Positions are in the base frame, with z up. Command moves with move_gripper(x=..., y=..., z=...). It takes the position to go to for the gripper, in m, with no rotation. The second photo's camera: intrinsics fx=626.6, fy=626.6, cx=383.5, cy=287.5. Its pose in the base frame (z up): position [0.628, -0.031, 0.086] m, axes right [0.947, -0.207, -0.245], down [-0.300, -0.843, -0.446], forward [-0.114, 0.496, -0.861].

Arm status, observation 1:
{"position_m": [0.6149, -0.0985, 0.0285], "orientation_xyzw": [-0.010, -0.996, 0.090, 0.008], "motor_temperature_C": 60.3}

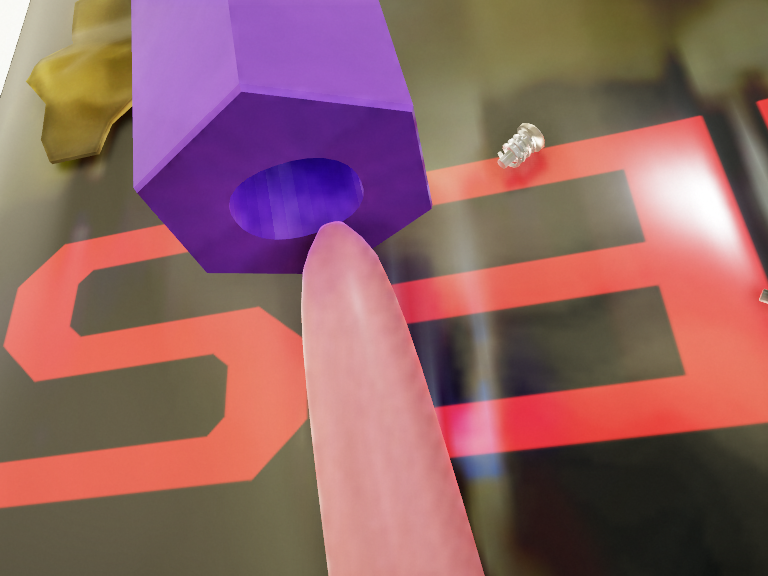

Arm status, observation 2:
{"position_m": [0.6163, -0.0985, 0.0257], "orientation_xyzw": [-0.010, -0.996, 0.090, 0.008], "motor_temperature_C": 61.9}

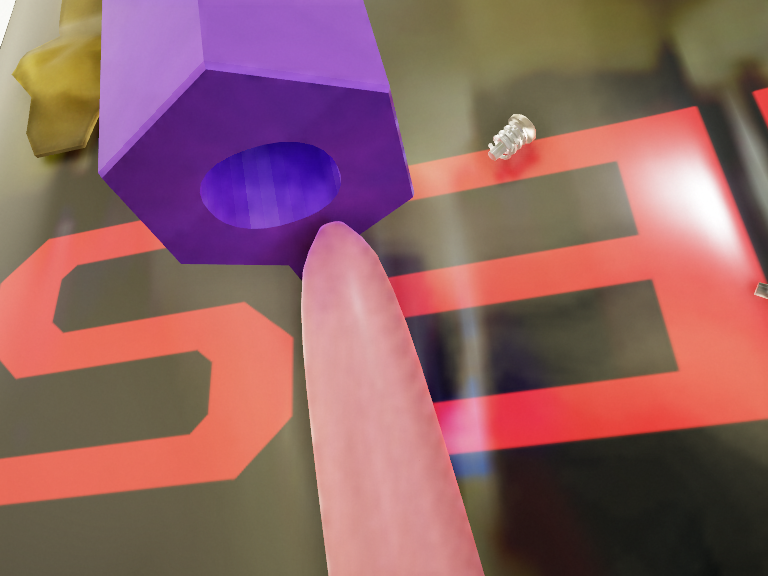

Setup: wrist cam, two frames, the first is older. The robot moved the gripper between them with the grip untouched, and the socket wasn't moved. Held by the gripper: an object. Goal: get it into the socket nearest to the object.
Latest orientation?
[-0.010, -0.996, 0.090, 0.008]
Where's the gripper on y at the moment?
-0.0985 m
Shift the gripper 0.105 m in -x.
move_gripper(x=0.5113, y=-0.0985, z=0.0257)
